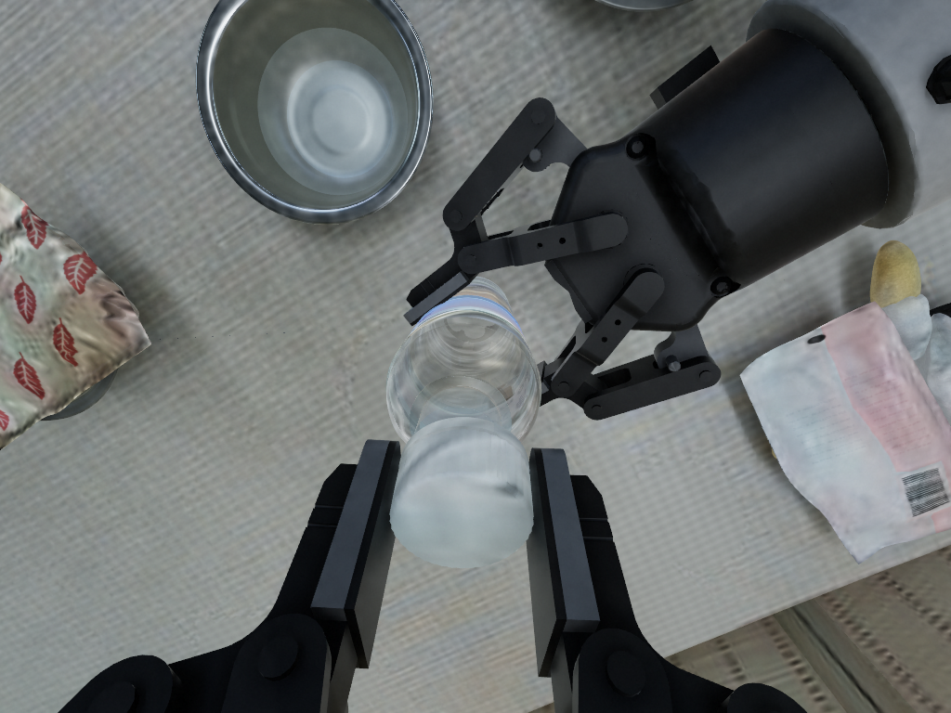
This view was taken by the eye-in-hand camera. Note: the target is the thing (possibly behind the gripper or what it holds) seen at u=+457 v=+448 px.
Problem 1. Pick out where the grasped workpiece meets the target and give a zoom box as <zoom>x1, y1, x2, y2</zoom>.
<zoom>340, 360, 590, 610</zoom>
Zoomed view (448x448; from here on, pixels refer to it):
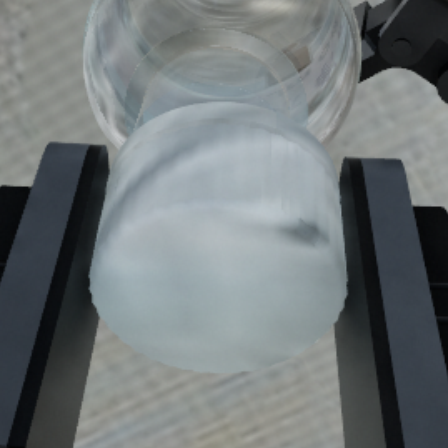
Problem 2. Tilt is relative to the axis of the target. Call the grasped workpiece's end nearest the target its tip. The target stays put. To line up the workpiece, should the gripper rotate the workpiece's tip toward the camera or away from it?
Rotate the tip 16° away from the camera.
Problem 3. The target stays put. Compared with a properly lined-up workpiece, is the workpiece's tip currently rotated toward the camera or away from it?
The tip is rotated 16° toward the camera.
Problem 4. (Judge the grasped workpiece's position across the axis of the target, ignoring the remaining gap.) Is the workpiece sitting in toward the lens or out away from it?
in
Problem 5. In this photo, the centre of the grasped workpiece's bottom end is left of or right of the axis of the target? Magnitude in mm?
2.2 mm right
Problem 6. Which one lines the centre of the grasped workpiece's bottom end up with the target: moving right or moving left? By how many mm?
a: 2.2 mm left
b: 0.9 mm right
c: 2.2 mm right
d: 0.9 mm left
a
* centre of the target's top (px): (211, 159)
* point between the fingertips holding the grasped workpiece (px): (220, 237)
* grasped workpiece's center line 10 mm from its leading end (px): (221, 254)
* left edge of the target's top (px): (128, 151)
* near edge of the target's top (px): (218, 81)
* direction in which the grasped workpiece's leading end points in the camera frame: [0.01, -0.52, 0.86]
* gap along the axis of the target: 14.9 mm
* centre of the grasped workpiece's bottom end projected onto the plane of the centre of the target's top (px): (227, 142)
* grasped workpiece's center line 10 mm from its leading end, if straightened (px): (220, 235)
